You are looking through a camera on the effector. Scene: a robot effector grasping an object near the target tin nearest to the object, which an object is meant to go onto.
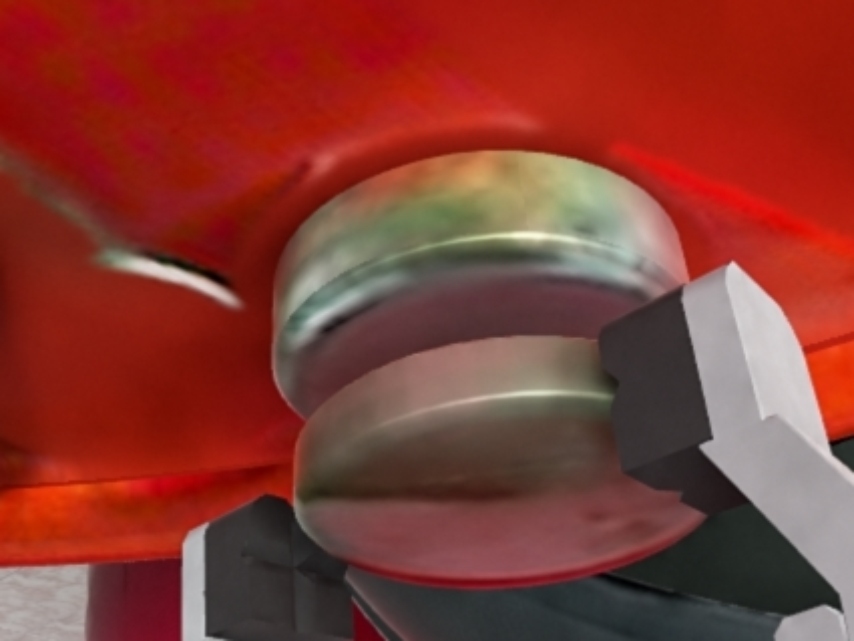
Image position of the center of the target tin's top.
[489, 372]
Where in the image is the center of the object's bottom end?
[509, 453]
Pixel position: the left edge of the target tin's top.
[278, 398]
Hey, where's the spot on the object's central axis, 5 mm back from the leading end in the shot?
[513, 489]
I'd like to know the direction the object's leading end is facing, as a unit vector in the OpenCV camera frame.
[-0.07, -0.88, 0.47]
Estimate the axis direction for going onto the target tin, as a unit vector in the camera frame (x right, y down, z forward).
[-0.10, -0.90, 0.43]
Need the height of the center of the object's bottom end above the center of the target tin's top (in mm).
12
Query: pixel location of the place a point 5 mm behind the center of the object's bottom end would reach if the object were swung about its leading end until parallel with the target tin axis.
[514, 490]
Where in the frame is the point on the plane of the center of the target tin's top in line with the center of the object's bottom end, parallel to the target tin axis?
[499, 371]
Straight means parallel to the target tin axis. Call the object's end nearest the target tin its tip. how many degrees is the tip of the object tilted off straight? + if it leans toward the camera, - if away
-2°
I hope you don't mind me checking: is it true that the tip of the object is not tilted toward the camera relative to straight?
Yes
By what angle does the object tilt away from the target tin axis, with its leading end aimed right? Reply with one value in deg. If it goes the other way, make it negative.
1
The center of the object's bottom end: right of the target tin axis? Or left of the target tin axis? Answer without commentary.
Right
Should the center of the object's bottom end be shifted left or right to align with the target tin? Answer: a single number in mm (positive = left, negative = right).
1
